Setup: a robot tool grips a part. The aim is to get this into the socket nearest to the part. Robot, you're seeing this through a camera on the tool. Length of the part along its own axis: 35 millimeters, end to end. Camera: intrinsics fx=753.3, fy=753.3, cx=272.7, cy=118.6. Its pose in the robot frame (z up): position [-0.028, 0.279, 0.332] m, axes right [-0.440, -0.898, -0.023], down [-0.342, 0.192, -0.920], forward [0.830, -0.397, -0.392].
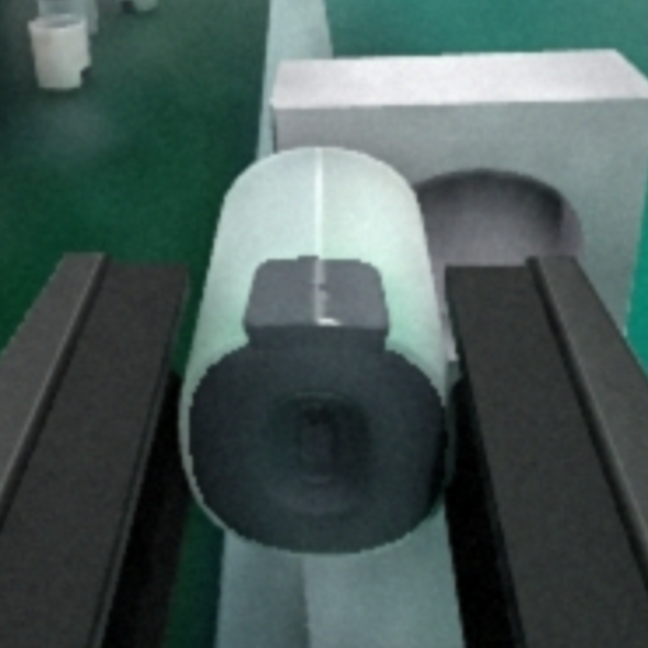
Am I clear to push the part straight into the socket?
Not yet. Move the part 20.2 mm right and 6.3 mm away from the camera. Then push it straight in.
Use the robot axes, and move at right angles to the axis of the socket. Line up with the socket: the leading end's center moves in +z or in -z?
-z
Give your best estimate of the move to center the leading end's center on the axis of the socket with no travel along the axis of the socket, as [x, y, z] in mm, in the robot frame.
[-10.7, -17.9, -3.3]
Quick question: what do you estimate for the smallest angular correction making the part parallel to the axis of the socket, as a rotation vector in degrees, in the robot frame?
[0, 0, -1]
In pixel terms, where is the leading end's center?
x=320, y=246
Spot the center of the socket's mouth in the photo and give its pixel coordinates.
x=475, y=270
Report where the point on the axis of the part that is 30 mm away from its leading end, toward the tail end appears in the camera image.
x=317, y=412
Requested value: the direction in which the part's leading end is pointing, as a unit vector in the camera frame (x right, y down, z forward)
[0.07, -0.39, 0.92]
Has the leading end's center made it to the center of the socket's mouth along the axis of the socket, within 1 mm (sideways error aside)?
yes
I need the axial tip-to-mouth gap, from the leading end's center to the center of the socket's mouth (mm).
0.3 mm
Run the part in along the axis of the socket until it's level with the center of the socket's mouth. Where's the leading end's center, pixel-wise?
x=320, y=245
